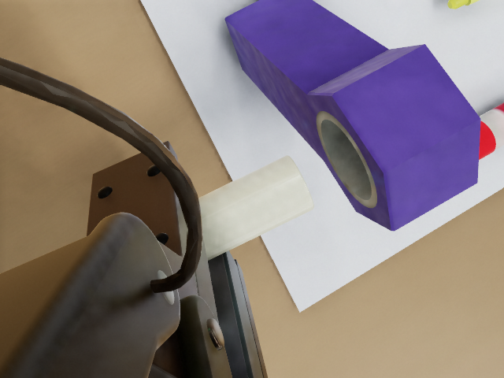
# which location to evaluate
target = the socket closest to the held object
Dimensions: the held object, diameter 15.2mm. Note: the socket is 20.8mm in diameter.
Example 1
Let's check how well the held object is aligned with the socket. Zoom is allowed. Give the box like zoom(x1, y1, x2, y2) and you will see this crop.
zoom(140, 0, 420, 280)
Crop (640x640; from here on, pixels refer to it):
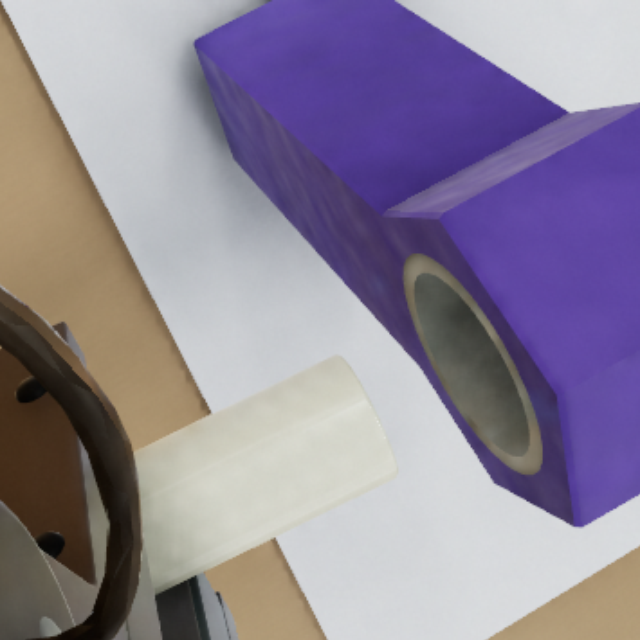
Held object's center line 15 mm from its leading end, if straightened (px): (249, 480)
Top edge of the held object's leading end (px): (337, 353)
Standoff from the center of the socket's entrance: 9 mm
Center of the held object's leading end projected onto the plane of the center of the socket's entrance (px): (434, 378)
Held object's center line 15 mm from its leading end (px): (245, 474)
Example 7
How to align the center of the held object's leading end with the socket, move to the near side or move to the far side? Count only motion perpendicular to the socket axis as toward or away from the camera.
Near side
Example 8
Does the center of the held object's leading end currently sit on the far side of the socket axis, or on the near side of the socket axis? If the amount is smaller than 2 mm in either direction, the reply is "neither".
Far side
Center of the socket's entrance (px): (469, 365)
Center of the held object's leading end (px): (367, 415)
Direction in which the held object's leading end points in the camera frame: [0.90, -0.44, 0.04]
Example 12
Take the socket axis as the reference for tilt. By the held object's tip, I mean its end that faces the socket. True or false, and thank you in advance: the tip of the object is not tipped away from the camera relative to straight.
True
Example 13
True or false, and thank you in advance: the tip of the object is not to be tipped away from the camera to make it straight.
False
